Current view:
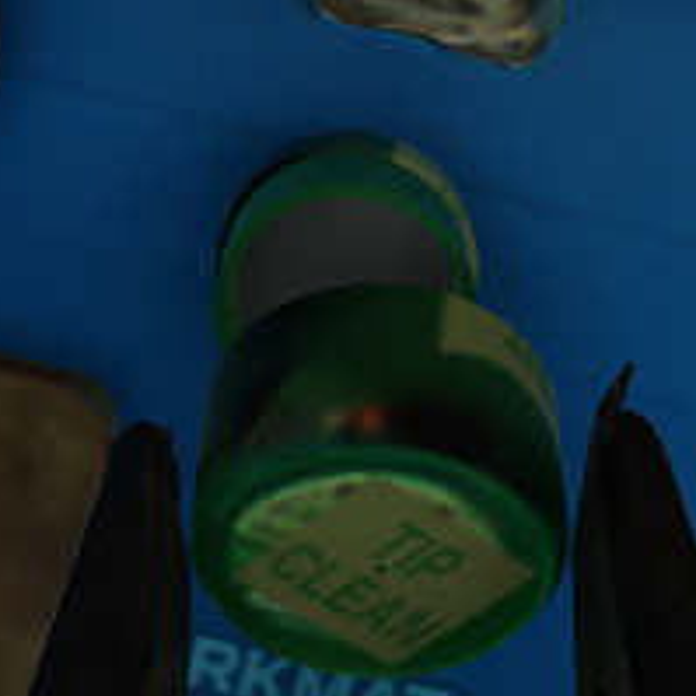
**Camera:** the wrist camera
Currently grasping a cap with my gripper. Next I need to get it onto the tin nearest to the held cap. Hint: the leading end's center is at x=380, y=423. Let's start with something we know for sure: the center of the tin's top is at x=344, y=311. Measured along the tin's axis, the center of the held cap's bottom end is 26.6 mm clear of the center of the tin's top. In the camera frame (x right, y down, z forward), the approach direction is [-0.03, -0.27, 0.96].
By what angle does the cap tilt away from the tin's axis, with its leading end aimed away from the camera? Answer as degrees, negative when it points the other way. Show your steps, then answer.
If it were straight, the cap would be seen about 21° from end-on
It's seen about 42° from end-on
Its rear end leans 42 - 21 = 21° away from the camera, so its leading end points toward the camera
Answer: -21
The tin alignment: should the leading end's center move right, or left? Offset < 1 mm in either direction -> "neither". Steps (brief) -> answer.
Leading end at x=380, y=423, tin at x=344, y=311
Gap along the axis ≈ 26.6 mm
Pushed straight on, it lands at x=377, y=326
Its miss has a component of 33.3 px right
Scale that way ≈ 10.07 px/mm
Offset = 33.3 / 10.07 = 3.3 mm
Answer: left
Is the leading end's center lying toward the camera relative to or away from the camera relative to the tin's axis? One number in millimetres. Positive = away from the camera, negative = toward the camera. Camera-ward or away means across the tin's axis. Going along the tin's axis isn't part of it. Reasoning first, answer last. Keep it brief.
Leading end at x=380, y=423, tin at x=344, y=311
Gap along the axis ≈ 26.6 mm
Pushed straight on, it lands at x=377, y=326
Its miss has a component of 14.3 px away from the camera
Scale that way ≈ 9.58 px/mm
Offset = 14.3 / 9.58 = 1.5 mm
Answer: 1.5
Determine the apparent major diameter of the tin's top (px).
265
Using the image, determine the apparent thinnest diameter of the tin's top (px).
251
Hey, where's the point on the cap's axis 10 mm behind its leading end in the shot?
x=380, y=506
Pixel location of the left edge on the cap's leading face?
x=204, y=421
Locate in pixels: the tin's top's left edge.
x=211, y=310
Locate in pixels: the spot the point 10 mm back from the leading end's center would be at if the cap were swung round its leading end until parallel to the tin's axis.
x=381, y=469
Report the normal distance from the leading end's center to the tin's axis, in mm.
3.6
